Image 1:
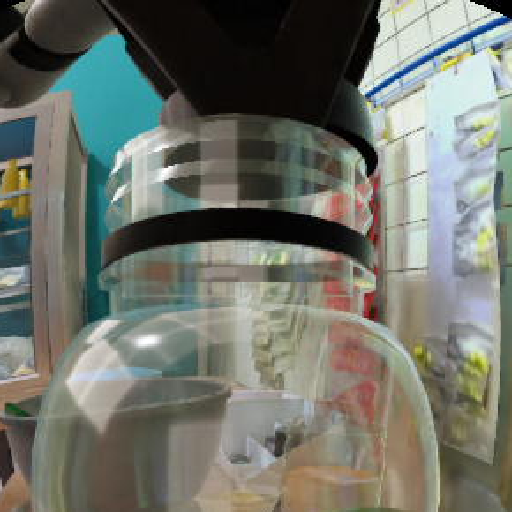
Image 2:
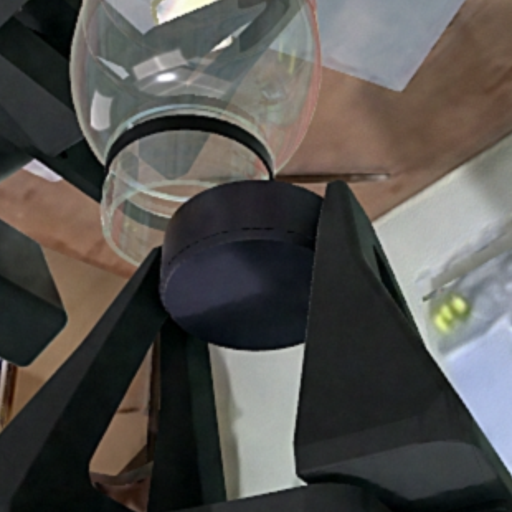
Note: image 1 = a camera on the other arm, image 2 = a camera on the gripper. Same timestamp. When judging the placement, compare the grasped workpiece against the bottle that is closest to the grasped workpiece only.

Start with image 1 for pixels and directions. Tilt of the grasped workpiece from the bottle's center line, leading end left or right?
Right
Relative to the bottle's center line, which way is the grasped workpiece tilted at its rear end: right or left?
Left
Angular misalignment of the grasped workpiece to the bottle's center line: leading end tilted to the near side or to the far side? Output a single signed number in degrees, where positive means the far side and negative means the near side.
-4
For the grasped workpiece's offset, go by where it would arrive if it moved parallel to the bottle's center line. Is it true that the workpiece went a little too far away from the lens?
Yes
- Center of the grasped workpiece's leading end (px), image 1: x=270, y=168
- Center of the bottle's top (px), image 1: x=238, y=168
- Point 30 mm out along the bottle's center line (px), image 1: x=242, y=32
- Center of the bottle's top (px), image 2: x=185, y=233
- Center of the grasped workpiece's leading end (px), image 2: x=256, y=246
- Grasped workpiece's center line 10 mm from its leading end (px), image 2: x=257, y=284
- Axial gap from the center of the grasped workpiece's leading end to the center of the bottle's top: 6.2 mm
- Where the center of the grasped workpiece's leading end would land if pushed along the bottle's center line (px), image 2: x=256, y=222
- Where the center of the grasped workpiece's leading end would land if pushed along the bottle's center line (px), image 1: x=269, y=197
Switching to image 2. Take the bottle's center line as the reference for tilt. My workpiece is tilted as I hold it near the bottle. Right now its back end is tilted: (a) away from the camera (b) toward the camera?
b
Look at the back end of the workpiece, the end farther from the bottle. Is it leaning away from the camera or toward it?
Toward it
